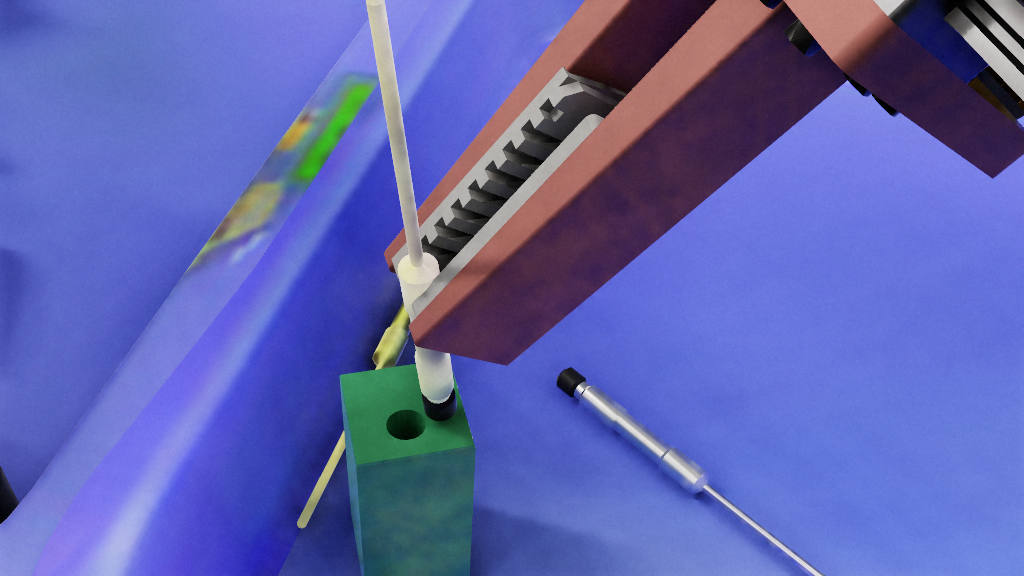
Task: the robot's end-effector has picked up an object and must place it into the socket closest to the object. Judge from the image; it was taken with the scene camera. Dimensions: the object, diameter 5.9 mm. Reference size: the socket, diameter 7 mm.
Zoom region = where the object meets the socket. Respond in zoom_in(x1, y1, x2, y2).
zoom_in(320, 280, 500, 460)
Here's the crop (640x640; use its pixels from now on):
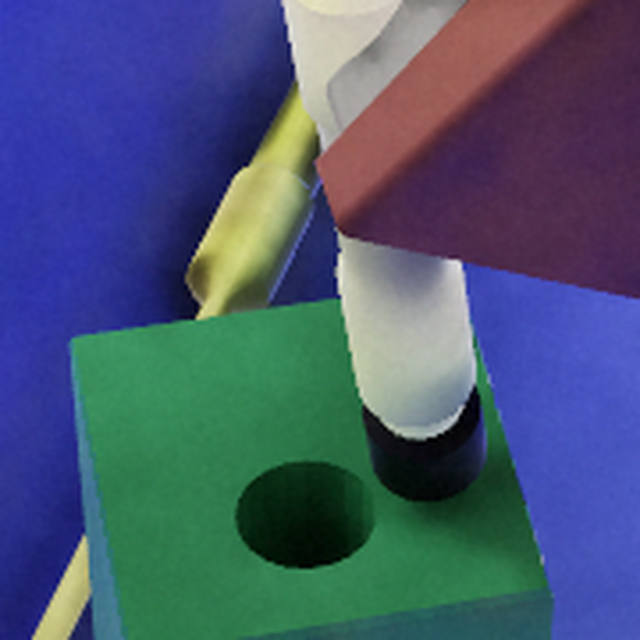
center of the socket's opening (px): (306,514)
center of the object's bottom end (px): (429,457)
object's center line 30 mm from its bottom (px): (375,118)
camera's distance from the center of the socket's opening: 18.1 cm
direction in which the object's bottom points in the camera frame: [0.02, 0.59, 0.81]
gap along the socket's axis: 1.1 mm
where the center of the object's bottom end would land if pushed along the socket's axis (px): (429,471)
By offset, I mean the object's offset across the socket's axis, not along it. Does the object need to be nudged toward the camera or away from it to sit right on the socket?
Toward it
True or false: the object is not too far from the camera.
False
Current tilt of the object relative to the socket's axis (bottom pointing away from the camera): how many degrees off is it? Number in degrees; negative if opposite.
12.1
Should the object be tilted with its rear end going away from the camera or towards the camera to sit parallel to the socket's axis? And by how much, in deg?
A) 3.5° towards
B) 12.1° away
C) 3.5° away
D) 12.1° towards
B
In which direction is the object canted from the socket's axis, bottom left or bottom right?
right
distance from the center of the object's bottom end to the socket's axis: 6.7 mm
